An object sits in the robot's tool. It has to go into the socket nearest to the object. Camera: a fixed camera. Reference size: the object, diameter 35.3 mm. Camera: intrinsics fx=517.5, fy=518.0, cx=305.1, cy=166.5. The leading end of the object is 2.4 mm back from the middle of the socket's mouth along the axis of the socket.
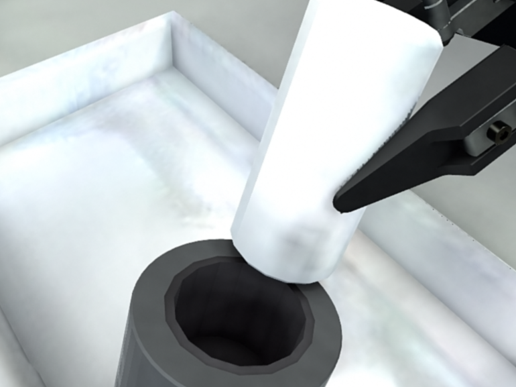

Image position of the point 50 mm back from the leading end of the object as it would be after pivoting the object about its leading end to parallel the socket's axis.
[334, 110]
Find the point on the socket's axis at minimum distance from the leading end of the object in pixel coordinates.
[244, 302]
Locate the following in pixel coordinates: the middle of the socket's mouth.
[241, 308]
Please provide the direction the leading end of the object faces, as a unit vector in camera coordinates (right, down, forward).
[-0.33, 0.83, 0.44]
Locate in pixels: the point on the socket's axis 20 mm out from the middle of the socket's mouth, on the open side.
[260, 254]
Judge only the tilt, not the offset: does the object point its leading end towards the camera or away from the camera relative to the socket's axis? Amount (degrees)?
towards, 3°
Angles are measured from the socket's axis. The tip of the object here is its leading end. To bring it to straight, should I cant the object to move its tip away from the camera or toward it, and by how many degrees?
Tip away from the camera, 3°
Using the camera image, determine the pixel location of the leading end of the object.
[283, 248]
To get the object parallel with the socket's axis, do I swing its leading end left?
no
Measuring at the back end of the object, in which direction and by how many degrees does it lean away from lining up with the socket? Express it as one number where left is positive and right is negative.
-2°
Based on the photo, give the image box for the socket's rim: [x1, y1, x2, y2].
[174, 261, 305, 365]
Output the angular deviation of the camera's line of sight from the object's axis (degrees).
55°
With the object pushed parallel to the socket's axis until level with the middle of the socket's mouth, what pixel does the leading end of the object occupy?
[281, 253]
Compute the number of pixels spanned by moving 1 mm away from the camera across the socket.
2.7
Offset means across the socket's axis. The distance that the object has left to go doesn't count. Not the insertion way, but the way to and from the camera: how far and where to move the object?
27.9 mm closer to the camera
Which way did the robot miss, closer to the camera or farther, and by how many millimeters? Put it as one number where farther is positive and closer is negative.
+27.9 mm
